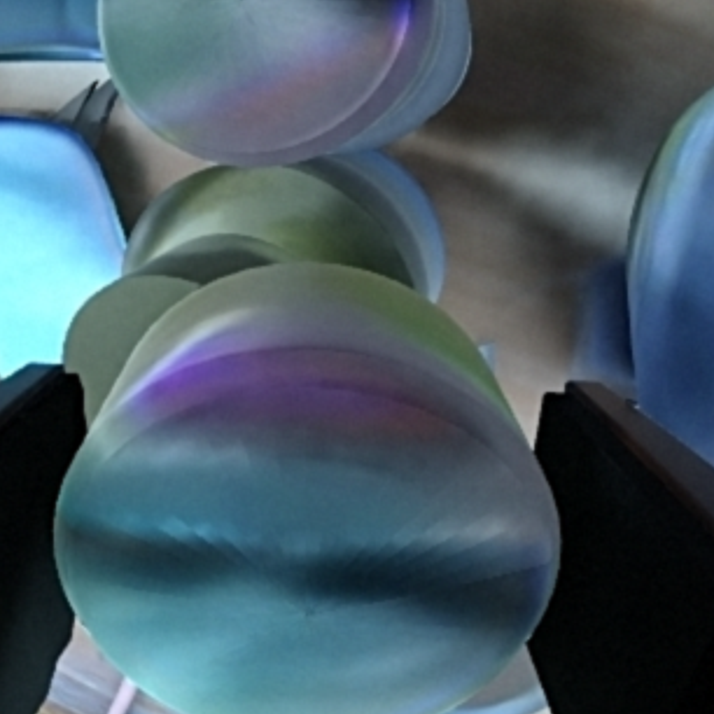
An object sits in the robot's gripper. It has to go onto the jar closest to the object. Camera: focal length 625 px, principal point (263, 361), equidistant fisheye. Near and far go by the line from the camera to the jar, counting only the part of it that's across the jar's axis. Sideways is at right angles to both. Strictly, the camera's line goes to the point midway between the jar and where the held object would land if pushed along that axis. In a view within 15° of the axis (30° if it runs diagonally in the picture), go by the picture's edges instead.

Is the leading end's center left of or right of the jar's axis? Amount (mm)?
17.4 mm right
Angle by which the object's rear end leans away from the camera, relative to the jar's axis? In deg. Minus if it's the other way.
-10
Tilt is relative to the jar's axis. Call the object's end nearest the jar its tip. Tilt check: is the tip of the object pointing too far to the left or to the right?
left
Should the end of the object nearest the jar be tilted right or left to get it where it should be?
right
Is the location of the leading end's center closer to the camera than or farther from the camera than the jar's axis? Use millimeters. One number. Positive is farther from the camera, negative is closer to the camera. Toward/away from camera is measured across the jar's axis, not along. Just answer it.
-10.4
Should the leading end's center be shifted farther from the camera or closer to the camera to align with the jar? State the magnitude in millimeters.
10.4 mm farther
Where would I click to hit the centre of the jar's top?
(178, 408)
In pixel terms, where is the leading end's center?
(308, 468)
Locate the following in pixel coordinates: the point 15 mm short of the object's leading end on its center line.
(305, 555)
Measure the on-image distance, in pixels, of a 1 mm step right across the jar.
7.4
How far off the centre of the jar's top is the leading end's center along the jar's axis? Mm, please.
7.3 mm
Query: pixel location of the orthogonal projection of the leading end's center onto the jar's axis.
(152, 436)
